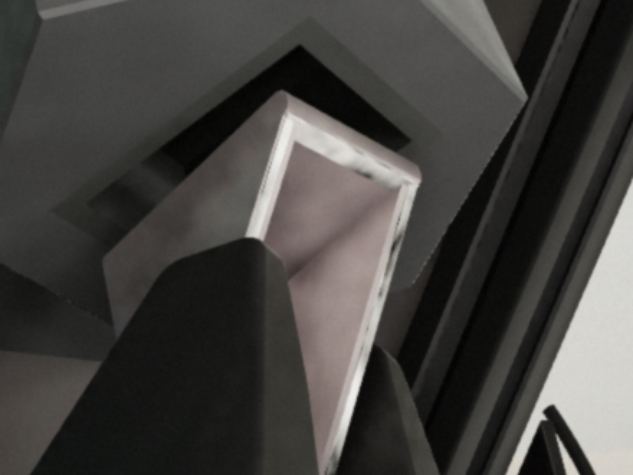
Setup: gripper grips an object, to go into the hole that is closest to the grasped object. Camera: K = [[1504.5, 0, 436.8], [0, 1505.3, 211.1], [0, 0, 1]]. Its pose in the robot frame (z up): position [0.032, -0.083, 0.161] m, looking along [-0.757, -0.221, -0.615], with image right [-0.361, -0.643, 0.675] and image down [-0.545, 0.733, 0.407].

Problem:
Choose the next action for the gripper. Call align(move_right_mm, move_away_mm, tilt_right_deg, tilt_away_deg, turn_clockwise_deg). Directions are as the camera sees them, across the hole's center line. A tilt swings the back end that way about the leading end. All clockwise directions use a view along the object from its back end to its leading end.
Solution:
align(0.2, -0.1, 0, 0, 9)
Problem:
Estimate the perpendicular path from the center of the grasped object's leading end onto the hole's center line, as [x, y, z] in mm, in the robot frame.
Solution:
[0.0, -0.2, 0.1]
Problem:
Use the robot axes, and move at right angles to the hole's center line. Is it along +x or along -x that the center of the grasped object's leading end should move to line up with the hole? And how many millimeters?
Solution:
0.0 mm
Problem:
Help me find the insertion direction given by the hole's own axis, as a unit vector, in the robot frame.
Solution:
[0.00, -0.49, -0.87]
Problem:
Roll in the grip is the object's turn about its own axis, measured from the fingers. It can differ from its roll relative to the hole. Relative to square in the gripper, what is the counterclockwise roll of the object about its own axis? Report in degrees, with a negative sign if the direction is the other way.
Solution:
15
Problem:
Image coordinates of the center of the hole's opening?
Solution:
(251, 171)
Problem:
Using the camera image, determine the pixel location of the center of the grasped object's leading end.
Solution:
(259, 208)
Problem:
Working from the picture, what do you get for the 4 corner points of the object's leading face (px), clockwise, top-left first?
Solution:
(101, 259), (282, 85), (415, 159), (239, 315)
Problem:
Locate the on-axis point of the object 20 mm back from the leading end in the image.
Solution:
(303, 365)
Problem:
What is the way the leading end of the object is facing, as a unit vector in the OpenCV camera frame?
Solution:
[-0.28, -0.72, 0.64]
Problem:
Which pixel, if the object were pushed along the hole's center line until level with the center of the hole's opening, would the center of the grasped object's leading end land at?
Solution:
(249, 172)
